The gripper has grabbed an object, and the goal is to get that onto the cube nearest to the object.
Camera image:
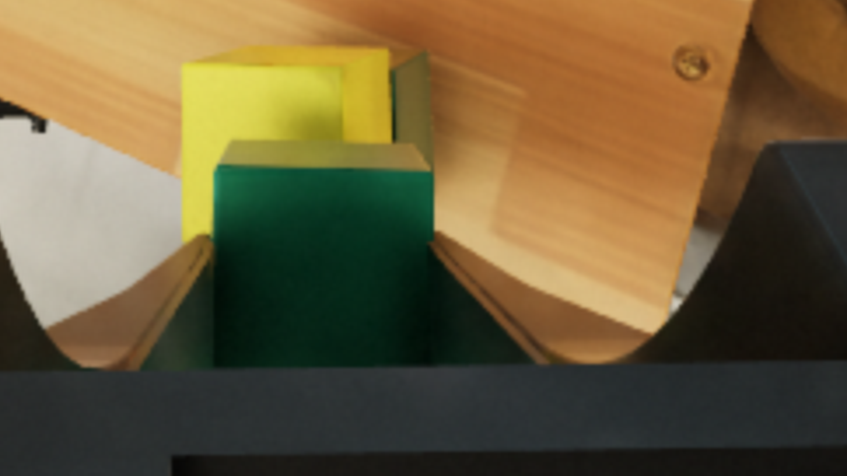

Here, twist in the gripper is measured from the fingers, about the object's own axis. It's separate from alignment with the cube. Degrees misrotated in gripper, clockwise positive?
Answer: +2°
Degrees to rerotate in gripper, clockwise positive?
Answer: -2°
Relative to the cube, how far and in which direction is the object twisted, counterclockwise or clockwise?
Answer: It's twisted 2° clockwise.
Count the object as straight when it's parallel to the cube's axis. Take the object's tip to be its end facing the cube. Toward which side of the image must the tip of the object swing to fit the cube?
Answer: Right
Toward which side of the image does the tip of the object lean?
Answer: Left
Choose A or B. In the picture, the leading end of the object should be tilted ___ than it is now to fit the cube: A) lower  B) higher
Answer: B
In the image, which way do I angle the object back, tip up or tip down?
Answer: Tip up
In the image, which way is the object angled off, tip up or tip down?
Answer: Tip down
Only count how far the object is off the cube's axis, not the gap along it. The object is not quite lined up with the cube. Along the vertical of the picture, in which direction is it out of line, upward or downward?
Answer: Downward
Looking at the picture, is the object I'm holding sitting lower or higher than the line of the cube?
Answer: lower
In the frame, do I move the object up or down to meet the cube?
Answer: up
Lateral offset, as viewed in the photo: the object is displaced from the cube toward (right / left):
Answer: Right
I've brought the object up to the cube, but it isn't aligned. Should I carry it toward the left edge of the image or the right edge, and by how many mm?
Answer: The left edge, 13.5 mm
